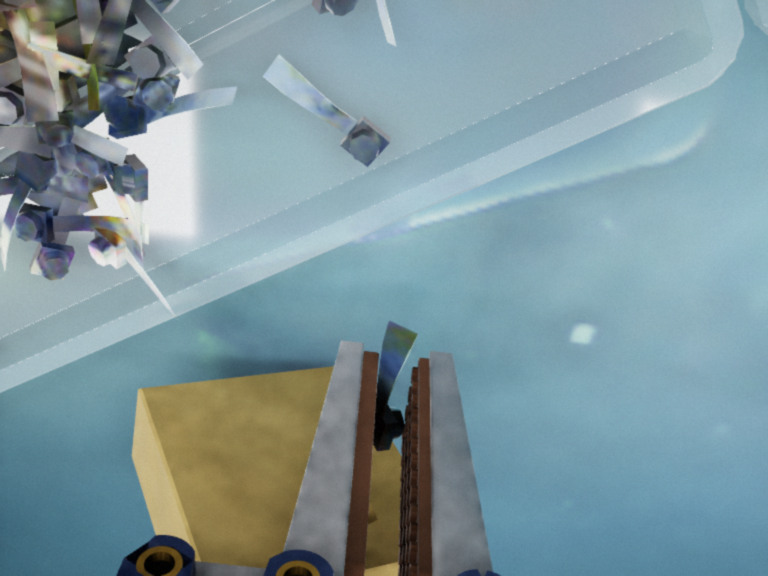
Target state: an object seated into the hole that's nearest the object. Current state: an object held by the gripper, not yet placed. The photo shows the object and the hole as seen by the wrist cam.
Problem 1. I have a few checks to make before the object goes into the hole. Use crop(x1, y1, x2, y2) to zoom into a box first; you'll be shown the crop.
crop(210, 270, 510, 570)
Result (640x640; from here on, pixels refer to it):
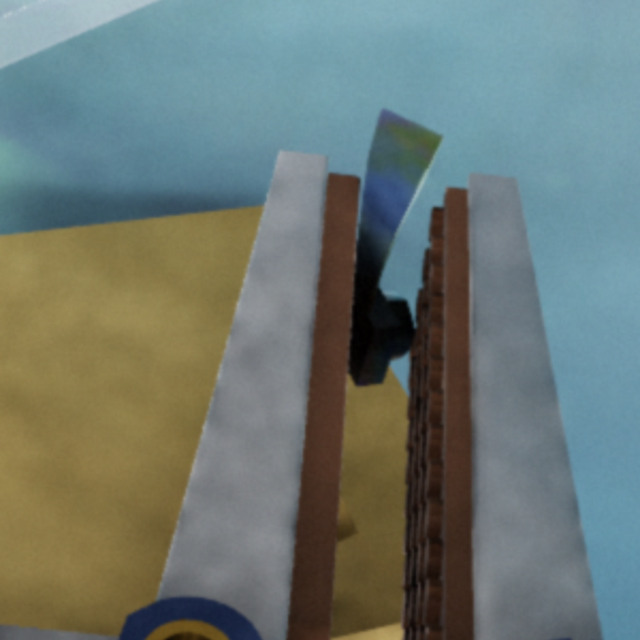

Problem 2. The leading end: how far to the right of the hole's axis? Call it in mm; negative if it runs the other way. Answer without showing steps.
3.6

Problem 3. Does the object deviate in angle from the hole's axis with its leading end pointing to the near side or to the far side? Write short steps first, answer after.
If it were straight, the object would be seen about 49° from end-on
It's seen about 47° from end-on
Its back end leans 49 - 47 = 2° to the near side, so its leading end points to the far side
Final answer: Far side

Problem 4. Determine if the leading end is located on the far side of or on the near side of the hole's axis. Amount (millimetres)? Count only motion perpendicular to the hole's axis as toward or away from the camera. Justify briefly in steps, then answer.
Leading end at (365, 356), hole at (284, 501)
Gap along the axis ≈ 16.5 mm
Pushed straight in, it lands at (329, 477)
Its miss has a component of 35.9 px to the far side
Scale that way ≈ 7.4 px/mm
Offset = 35.9 / 7.4 = 4.9 mm
Final answer: Far side, 4.9 mm
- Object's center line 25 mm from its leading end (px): (425, 155)
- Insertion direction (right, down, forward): [-0.22, 0.82, 0.53]
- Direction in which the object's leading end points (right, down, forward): [-0.21, 0.80, 0.56]
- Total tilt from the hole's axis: 2°
